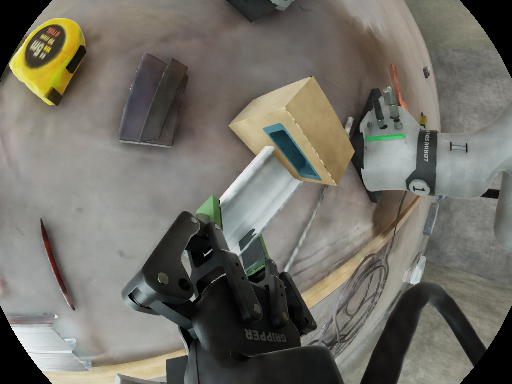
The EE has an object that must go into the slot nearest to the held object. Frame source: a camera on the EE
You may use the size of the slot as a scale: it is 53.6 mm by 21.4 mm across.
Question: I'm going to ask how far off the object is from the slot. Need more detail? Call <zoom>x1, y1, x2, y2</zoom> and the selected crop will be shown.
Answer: <zoom>180, 100, 390, 310</zoom>
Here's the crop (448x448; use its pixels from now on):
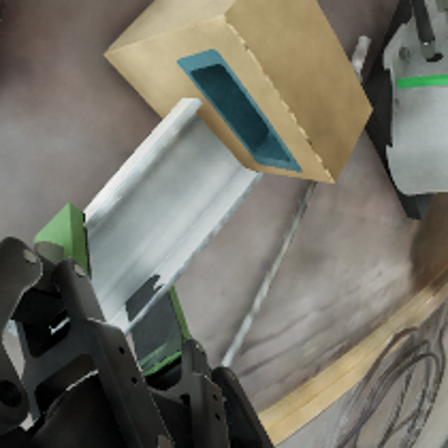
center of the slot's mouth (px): x=241, y=116
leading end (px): x=224, y=137
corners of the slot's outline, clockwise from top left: x=186, y=69, x=221, y=63, x=292, y=161, x=256, y=157
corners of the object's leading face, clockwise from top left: x=180, y=96, x=198, y=98, x=265, y=176, x=244, y=169
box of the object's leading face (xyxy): [180, 96, 265, 176]
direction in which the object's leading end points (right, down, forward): [0.65, -0.76, 0.07]
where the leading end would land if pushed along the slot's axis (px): x=229, y=129
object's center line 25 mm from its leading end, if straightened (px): x=191, y=182
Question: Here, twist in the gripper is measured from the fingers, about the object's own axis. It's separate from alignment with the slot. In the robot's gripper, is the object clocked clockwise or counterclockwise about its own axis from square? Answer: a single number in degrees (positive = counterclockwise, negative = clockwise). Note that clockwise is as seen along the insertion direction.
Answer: 3
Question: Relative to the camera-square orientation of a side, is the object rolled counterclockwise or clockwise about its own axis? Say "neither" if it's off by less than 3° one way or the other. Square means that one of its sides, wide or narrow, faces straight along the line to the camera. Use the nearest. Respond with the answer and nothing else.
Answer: clockwise
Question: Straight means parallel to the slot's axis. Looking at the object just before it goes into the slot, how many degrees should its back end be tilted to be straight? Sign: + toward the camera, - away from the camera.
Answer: +9°
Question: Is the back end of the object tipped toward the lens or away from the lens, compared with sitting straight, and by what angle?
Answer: Away from the lens, 9°
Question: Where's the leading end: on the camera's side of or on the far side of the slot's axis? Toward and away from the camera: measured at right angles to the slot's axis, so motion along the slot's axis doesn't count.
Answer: far side
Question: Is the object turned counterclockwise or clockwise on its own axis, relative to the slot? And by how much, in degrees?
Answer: 3° counterclockwise
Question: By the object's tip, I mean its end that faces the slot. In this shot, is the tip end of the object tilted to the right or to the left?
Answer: It's tilted to the right.
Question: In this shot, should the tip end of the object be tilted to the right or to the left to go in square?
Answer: It should be tilted to the left.
